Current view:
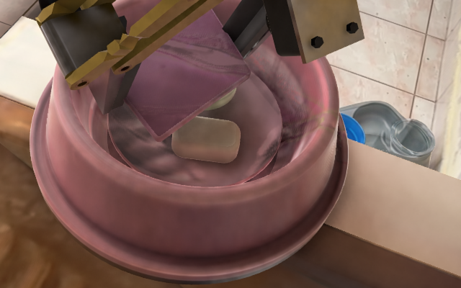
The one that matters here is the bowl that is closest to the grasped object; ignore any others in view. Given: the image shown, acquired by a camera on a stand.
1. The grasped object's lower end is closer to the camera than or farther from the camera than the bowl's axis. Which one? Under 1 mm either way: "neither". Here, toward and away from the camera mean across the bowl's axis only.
Farther
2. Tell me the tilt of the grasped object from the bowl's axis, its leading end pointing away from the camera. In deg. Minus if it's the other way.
0
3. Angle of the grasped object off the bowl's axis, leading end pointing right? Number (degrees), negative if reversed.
0
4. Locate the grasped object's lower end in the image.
(179, 66)
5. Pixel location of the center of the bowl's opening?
(200, 75)
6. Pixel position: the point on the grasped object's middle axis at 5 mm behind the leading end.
(179, 60)
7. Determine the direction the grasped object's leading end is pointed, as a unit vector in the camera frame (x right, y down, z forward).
[-0.13, 0.57, 0.82]
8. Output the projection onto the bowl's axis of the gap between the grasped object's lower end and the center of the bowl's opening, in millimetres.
1.9 mm
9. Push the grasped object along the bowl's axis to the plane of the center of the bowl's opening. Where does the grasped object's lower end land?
(179, 69)
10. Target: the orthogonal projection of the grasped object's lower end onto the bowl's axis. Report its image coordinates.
(200, 73)
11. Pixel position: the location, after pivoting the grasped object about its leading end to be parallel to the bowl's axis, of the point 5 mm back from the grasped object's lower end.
(179, 60)
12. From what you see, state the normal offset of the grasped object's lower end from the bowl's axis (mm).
13.1 mm
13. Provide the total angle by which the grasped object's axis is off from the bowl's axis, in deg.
0°
